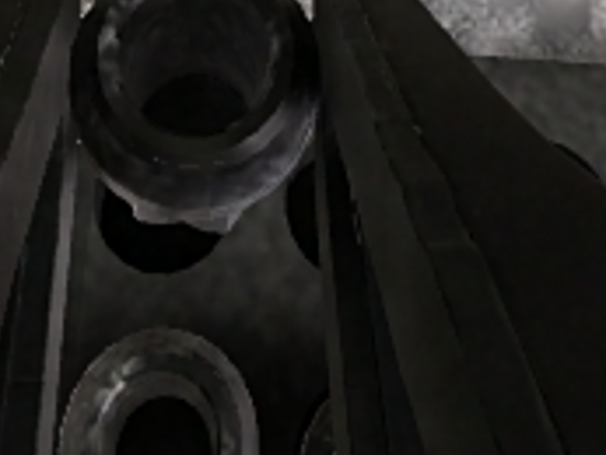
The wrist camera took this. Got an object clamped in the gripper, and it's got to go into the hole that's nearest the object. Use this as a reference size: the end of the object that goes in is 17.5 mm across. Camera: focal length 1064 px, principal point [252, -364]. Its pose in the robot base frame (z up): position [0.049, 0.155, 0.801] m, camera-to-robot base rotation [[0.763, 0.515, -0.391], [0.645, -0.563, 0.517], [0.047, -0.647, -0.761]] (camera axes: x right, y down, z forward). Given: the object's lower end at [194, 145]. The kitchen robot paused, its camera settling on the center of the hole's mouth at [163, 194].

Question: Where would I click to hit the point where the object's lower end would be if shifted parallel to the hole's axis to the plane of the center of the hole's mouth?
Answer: [192, 230]
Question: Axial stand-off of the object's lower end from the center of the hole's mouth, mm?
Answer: Hard to tell from nearly end-on: roughly 34 to 51 mm. A look from the side would help.
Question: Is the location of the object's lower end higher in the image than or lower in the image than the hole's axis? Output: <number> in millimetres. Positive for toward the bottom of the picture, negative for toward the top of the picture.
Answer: +4.2
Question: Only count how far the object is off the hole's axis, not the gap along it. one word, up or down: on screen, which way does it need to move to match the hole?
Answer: up
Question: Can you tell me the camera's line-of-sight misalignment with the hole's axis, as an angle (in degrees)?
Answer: 13
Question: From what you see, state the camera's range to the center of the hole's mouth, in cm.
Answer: 15.9 cm
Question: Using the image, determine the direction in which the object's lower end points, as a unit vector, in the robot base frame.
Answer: [0.00, 0.00, -1.00]
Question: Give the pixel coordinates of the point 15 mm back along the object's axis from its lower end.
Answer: [195, 100]
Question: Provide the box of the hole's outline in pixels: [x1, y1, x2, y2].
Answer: [93, 120, 233, 273]
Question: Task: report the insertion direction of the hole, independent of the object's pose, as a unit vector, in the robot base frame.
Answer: [0.00, 0.00, -1.00]
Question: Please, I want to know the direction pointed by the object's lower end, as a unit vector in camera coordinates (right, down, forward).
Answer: [-0.05, 0.64, 0.76]
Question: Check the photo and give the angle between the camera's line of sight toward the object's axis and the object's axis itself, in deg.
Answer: 14
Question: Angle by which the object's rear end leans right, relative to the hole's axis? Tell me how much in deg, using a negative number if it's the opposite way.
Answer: 0
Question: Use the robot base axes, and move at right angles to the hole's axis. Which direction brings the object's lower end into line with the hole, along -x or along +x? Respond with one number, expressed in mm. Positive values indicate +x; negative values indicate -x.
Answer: -5.7
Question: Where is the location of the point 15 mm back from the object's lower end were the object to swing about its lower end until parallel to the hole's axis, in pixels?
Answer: [194, 99]
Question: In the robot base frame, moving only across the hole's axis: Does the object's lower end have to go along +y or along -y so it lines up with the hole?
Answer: +y
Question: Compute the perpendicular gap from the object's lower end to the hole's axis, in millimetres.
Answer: 5.8
